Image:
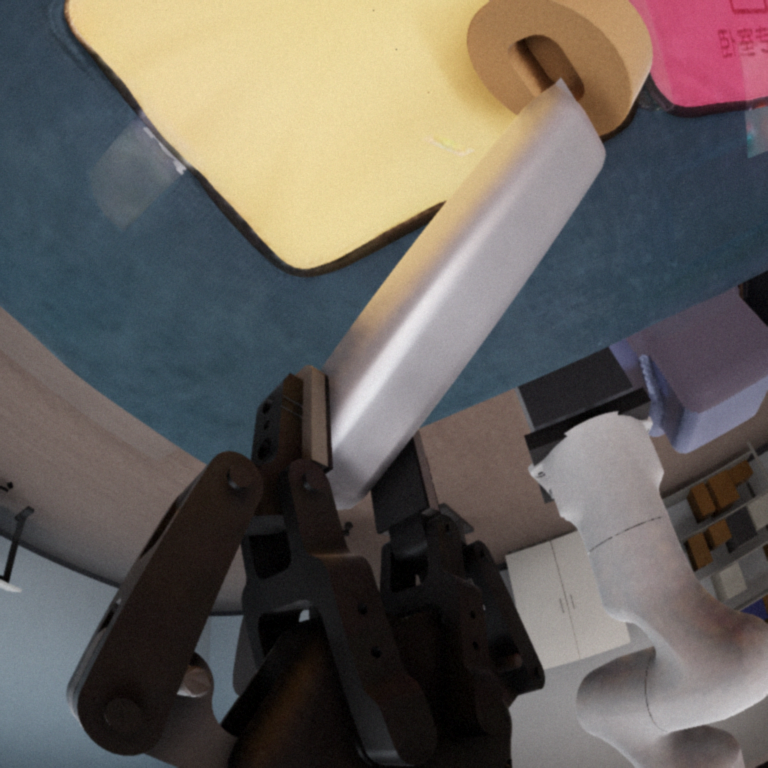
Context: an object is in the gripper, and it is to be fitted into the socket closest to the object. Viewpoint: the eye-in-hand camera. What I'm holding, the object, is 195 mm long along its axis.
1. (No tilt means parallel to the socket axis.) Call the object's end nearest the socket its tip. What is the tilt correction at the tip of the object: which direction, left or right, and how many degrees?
Left, 2°

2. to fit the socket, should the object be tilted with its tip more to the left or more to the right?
left

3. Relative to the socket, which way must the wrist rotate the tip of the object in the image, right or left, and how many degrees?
Left, 2 degrees

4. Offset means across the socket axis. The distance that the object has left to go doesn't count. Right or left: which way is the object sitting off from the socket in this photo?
right

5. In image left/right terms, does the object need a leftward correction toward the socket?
Yes

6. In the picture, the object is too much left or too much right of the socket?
Too much right

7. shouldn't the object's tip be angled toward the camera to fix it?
no

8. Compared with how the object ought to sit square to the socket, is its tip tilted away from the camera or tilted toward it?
Toward it

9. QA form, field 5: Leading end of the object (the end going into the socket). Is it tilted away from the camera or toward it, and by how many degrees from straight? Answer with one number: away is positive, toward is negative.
-3°

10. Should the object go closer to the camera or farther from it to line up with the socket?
Farther
